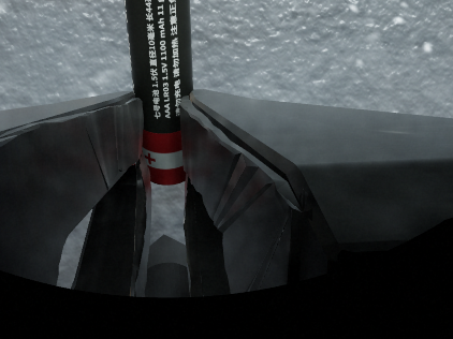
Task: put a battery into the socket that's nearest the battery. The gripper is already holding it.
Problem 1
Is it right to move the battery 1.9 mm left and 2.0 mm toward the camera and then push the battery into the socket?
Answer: Not yet. That move goes the wrong way. Swing the battery's tail end 7 degrees away from the camera, pivoting on its leading end. Move the battery 1.9 mm left and 2.0 mm away from the camera. Then guide it straight in.
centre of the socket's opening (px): (166, 283)
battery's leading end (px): (169, 173)
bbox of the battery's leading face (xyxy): [142, 156, 196, 191]
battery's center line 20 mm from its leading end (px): (162, 79)
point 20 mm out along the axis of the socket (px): (161, 202)
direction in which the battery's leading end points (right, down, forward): [0.04, 0.88, 0.47]
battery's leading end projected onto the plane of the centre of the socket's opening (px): (176, 289)
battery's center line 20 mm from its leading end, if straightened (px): (163, 73)
